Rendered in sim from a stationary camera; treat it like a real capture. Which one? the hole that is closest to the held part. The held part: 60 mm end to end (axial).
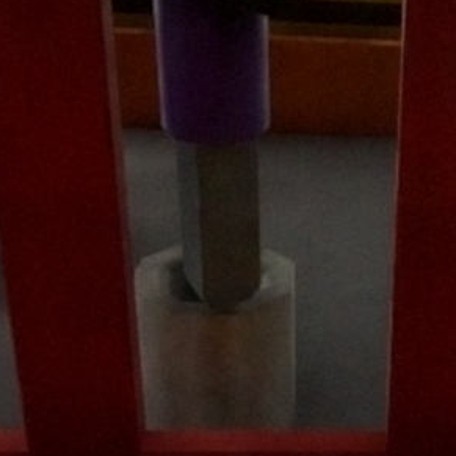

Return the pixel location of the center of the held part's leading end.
[223, 296]
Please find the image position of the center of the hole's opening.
[214, 274]
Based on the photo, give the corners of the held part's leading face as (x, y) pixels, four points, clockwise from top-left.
[189, 290], [237, 280], [256, 302], [207, 313]
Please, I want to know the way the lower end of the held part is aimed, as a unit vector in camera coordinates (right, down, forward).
[-0.07, 0.89, 0.45]
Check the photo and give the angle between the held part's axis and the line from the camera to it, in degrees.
61 degrees
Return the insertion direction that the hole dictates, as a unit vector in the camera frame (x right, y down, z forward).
[-0.08, 0.89, 0.46]
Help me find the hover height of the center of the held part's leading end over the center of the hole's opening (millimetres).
1.8 mm
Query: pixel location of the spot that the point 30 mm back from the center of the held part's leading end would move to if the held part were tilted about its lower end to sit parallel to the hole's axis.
[214, 82]
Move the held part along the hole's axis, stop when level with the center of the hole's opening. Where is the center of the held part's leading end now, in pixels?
[223, 307]
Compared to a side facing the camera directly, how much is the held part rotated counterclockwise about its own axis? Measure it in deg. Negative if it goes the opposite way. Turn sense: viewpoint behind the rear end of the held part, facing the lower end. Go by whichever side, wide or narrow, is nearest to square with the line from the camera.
20
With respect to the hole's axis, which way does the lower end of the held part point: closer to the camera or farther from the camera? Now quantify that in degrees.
0 degrees
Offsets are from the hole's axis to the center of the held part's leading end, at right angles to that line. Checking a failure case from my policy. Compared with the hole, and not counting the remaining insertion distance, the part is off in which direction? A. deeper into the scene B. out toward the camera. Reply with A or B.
B
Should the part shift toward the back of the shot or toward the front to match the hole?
Toward the back
